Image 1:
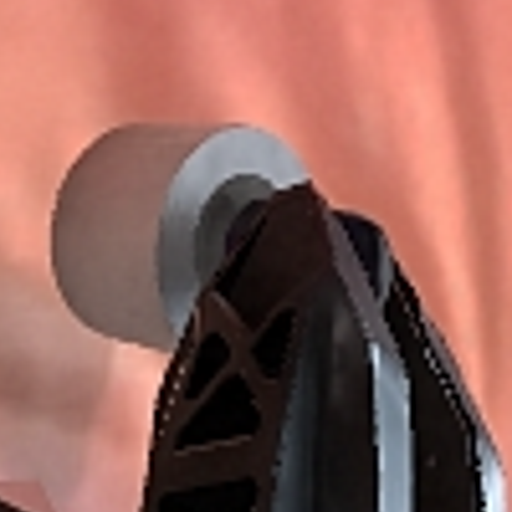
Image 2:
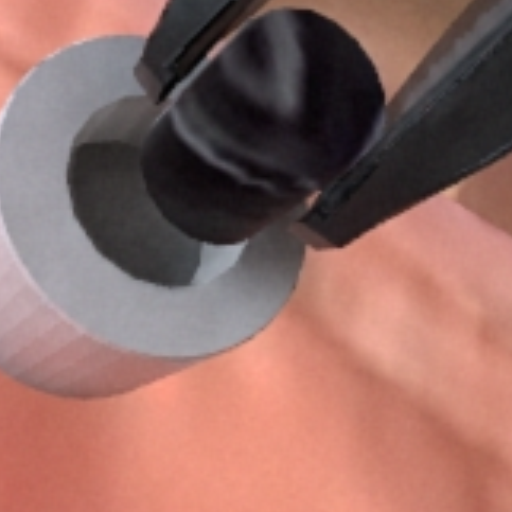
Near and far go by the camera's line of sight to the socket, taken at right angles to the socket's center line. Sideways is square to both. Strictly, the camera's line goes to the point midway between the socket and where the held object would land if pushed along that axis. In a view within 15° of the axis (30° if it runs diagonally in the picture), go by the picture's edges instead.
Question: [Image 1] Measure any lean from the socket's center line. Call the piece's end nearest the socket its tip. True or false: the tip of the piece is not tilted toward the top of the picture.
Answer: False
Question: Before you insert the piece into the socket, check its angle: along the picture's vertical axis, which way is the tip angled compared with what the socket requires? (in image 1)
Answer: Up
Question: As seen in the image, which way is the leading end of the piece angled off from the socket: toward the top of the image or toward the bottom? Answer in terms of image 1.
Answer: top
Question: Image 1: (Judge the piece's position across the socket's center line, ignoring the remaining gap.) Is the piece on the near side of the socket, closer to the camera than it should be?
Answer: Yes
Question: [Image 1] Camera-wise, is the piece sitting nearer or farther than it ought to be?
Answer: nearer
